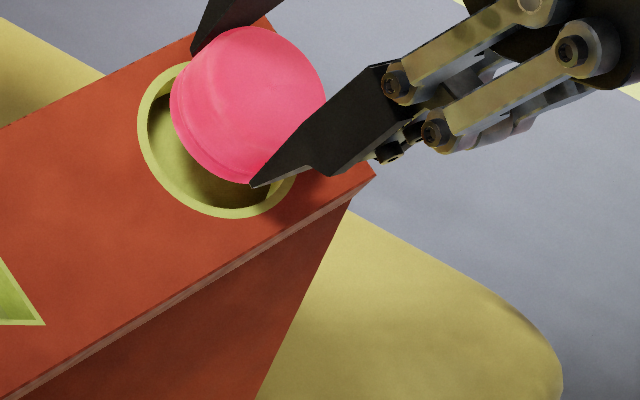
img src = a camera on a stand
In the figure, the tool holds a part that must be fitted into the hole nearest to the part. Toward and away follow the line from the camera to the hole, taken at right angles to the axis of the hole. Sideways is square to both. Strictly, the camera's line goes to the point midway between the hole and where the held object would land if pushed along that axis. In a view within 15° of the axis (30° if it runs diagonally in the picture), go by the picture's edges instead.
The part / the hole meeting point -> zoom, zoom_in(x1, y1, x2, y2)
zoom_in(130, 50, 380, 300)
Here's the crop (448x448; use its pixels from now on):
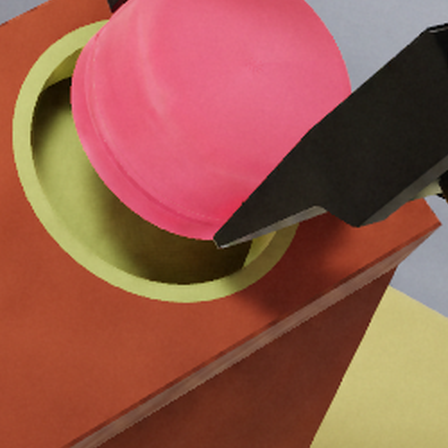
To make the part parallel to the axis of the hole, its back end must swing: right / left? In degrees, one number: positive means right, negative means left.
-6
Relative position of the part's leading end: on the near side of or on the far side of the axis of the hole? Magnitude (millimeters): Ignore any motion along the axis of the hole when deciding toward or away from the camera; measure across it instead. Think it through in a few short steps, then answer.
Leading end at (179, 127), hole at (161, 157)
Gap along the axis ≈ 4.5 mm
Pushed straight in, it lands at (166, 142)
Its miss has a component of 14.8 px to the far side
Scale that way ≈ 6.47 px/mm
Offset = 14.8 / 6.47 = 2.3 mm
Answer: far side, 2.3 mm
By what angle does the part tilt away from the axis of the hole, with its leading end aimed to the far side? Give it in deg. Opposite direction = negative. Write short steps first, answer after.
Leading end at (179, 127)
10 mm back along its center line: (219, 92)
If it were straight, that would be at (208, 93)
The difference has a component of 8.5 px to the far side
At about 6.54 px/mm, that's 8.5 / 6.54 = 1.3 mm
Its back end leans asin(1.3 / 10) = 7° that way, so its leading end points to the near side
Answer: -7
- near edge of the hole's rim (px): (84, 246)
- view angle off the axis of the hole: 34°
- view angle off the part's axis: 42°
